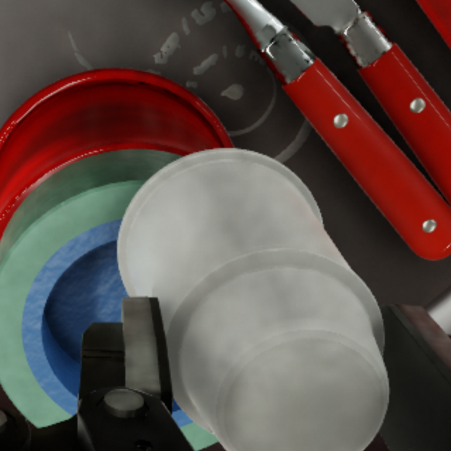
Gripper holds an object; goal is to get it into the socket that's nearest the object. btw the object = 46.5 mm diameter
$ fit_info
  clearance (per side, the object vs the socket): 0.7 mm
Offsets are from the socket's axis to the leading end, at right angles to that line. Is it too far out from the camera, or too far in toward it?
Too far in toward the camera, 15.2 mm.
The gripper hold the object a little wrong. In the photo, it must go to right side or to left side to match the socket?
Left side
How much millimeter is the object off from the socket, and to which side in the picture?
22.9 mm to the right
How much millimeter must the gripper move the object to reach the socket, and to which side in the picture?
22.9 mm to the left
